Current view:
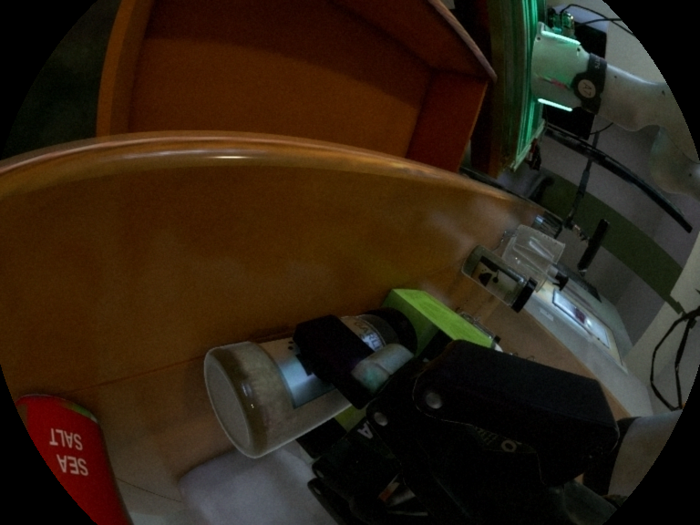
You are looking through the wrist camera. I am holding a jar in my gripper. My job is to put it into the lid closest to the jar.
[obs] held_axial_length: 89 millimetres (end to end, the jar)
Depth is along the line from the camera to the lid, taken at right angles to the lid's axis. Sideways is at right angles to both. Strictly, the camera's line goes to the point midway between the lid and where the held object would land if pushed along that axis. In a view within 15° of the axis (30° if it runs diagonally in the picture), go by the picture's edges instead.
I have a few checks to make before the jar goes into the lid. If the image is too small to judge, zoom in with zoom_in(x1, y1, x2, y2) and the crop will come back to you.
zoom_in(160, 140, 520, 500)
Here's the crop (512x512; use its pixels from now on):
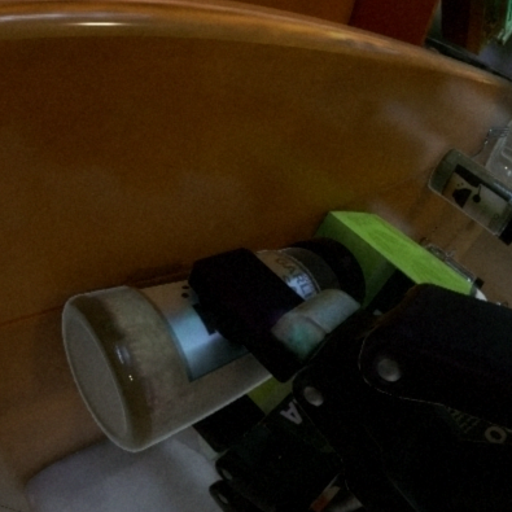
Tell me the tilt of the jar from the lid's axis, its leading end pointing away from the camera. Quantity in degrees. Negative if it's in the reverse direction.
+6
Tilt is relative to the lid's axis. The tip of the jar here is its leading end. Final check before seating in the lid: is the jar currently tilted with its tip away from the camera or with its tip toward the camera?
It is tilted with its tip 6° away from the camera.
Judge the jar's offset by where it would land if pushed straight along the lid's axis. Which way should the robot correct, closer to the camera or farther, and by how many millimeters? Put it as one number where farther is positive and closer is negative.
+9 mm
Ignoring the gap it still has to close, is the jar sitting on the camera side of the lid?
Yes
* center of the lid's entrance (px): (310, 288)
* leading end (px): (299, 294)
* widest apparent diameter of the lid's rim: 91 px
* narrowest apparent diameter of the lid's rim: 68 px
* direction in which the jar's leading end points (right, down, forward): [0.63, -0.02, 0.77]
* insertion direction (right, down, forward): [0.70, -0.07, 0.71]
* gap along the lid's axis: 17 mm
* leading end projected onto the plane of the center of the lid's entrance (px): (323, 282)
